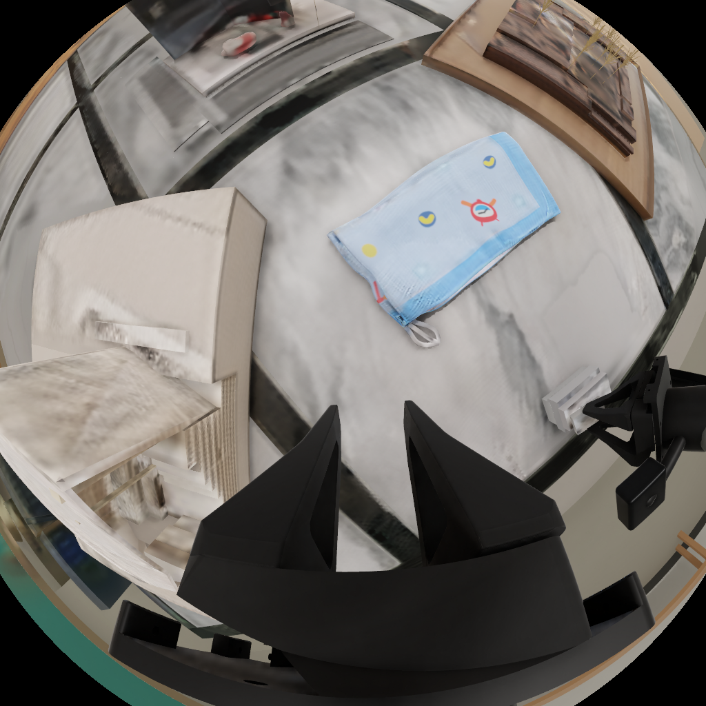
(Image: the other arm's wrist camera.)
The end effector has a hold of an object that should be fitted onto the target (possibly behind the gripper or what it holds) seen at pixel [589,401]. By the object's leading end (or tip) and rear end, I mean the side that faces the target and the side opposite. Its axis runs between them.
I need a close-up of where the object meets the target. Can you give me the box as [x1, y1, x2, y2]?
[510, 350, 640, 480]
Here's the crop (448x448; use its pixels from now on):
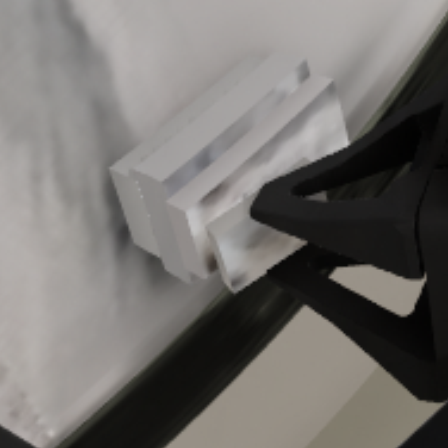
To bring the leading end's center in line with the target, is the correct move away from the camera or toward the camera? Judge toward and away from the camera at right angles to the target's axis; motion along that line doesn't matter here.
Away
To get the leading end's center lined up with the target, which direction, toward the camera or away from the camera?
Away
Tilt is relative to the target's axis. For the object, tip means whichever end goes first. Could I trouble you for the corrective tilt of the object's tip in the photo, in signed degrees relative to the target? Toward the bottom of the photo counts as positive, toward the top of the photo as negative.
+11°
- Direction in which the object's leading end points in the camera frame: [0.26, -0.22, 0.94]
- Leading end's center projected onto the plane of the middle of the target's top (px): (251, 214)
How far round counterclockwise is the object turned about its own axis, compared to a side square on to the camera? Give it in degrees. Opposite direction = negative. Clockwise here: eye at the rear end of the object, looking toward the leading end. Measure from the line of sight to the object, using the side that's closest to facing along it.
-23
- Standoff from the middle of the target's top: 7.1 mm
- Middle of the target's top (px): (273, 178)
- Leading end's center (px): (265, 220)
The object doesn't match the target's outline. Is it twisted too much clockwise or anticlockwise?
anticlockwise
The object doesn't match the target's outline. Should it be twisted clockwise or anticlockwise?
clockwise
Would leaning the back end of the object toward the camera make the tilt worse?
Yes
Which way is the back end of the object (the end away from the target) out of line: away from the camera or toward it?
Toward it
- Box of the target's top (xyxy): [184, 78, 350, 280]
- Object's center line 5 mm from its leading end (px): (271, 226)
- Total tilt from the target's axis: 15°
